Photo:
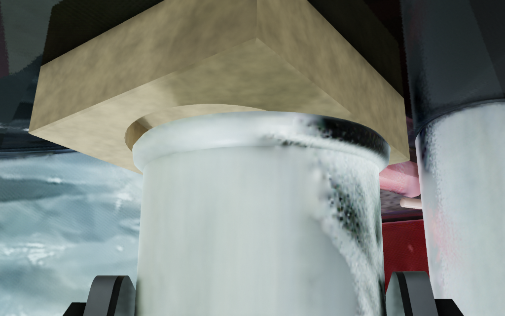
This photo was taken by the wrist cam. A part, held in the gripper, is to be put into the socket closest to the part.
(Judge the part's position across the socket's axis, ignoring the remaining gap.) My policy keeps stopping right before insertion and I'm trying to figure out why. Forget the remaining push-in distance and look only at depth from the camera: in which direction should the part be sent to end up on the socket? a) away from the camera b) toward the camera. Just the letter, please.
a
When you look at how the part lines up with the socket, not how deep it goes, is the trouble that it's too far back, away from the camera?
No
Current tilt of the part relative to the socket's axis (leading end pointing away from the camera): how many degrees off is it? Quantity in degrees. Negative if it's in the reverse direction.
-8
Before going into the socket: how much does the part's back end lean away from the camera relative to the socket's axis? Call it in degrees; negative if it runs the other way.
8
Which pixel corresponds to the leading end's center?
(260, 149)
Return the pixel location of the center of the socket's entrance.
(219, 146)
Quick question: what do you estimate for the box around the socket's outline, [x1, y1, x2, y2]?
[125, 104, 313, 177]
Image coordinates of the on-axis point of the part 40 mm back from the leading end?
(260, 309)
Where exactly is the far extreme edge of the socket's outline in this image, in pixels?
(221, 177)
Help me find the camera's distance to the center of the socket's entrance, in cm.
18.2 cm
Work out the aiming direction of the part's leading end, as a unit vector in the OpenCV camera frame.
[0.01, -0.97, 0.23]
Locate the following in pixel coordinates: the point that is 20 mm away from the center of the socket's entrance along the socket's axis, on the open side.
(217, 201)
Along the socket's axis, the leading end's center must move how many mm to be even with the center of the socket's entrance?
19 mm
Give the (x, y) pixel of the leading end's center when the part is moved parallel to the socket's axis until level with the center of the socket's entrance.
(261, 86)
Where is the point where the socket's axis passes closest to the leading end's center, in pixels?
(217, 197)
